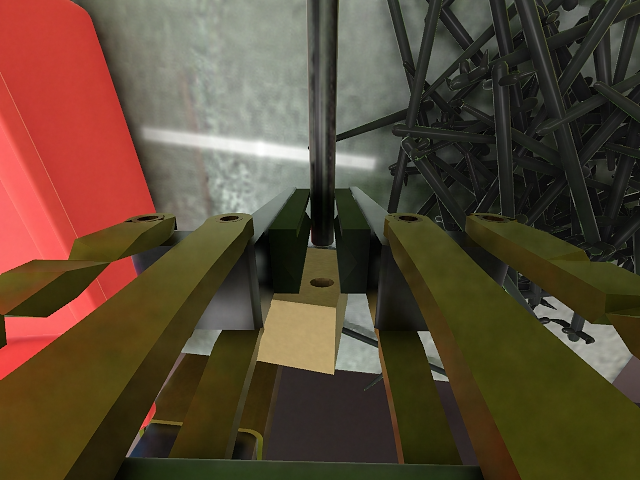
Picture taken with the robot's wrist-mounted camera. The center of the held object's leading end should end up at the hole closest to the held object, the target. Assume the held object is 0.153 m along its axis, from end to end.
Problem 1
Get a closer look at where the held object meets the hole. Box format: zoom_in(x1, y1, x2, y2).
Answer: zoom_in(220, 120, 390, 290)
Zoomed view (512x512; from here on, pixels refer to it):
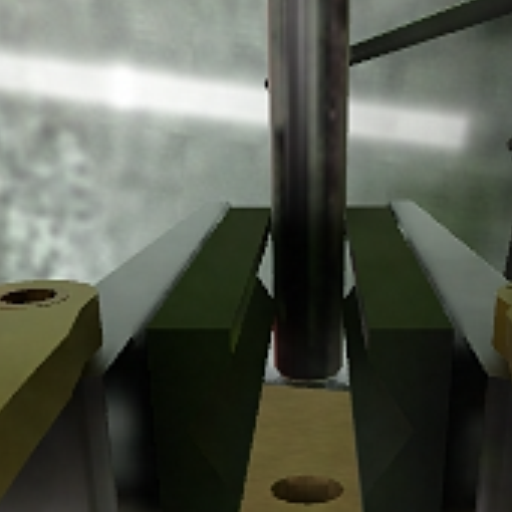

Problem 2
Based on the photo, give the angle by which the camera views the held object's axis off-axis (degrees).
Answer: 65

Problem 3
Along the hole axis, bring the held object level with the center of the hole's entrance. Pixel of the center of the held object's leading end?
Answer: (307, 493)

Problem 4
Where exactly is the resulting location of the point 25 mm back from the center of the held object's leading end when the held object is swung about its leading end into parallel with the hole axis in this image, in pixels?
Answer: (309, 239)

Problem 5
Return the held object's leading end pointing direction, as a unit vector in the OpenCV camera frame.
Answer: [0.00, 0.91, 0.41]

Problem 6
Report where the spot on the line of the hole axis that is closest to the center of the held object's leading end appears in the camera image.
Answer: (307, 370)

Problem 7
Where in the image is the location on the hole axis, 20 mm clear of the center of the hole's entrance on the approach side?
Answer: (307, 396)

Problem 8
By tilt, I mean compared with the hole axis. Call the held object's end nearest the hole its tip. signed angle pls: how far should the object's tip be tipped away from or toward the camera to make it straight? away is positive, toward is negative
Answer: -3°

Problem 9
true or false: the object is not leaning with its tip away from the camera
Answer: false

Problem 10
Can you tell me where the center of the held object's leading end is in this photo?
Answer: (308, 373)

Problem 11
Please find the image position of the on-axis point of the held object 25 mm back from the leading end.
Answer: (308, 241)

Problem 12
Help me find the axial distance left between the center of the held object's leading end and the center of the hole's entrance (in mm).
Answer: 25.3
